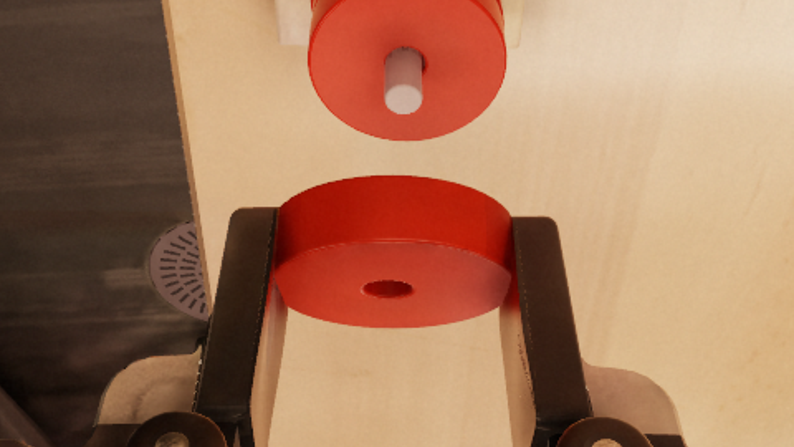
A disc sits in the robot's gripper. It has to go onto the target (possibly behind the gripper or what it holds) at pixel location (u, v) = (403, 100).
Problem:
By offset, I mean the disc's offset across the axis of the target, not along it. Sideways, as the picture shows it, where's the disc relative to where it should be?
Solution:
Too far left
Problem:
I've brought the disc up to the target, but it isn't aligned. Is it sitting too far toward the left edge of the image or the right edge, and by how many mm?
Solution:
The left edge, 2 mm
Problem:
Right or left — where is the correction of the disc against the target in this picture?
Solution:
Right
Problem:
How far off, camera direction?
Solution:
2 mm too close to the camera.
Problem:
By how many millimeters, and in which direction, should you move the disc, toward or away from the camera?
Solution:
2 mm away from the camera
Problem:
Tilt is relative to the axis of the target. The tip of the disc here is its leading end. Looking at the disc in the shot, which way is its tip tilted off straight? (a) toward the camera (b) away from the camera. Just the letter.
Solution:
a
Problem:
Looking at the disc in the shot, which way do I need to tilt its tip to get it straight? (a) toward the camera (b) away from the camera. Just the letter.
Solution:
b
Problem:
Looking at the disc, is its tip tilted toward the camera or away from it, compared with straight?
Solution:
toward
